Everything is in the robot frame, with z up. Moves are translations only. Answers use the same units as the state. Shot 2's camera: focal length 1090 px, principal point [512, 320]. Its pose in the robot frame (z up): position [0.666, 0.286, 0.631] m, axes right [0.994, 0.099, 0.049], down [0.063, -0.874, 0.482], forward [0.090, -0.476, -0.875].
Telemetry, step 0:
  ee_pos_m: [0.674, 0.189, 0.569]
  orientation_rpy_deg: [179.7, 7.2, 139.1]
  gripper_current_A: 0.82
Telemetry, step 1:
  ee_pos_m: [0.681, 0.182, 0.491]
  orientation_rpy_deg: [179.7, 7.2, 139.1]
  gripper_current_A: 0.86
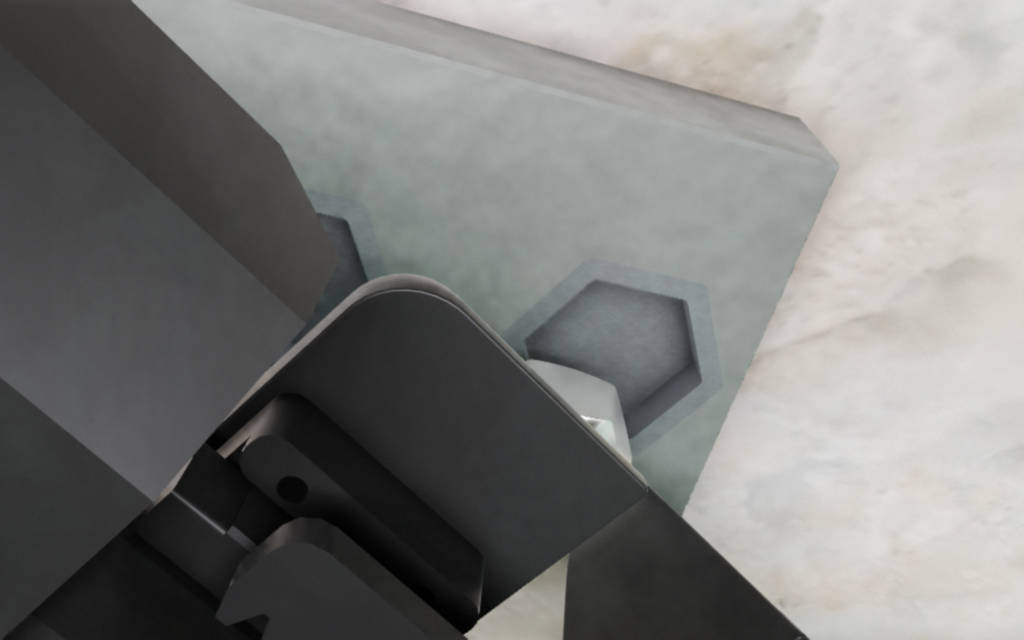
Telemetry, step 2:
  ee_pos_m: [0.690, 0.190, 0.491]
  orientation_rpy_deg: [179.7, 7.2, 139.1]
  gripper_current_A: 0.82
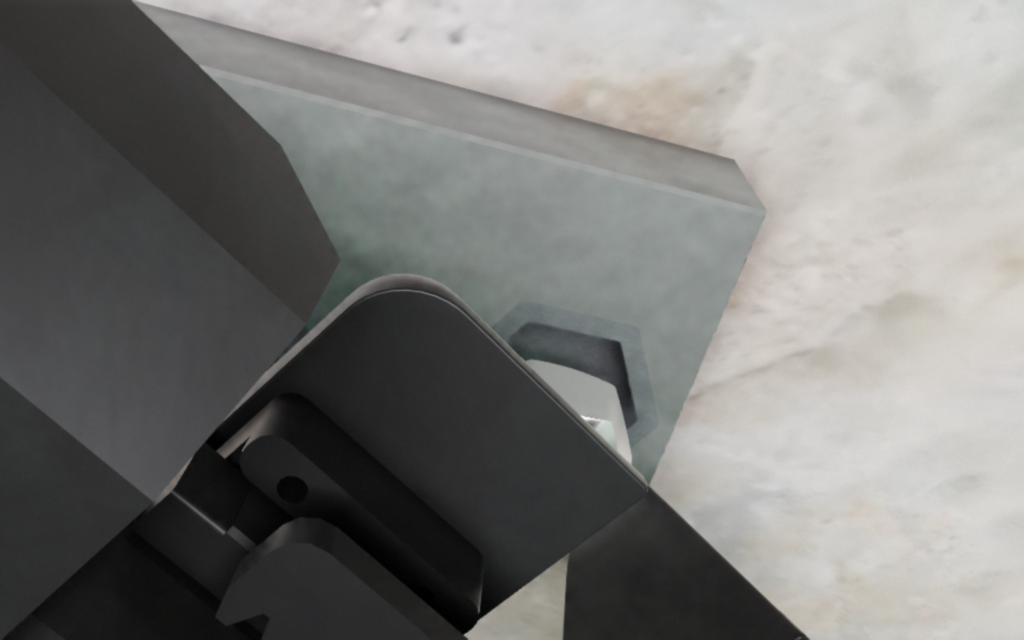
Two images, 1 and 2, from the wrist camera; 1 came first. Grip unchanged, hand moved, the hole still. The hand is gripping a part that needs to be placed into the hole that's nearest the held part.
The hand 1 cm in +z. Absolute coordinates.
[0.690, 0.190, 0.501]
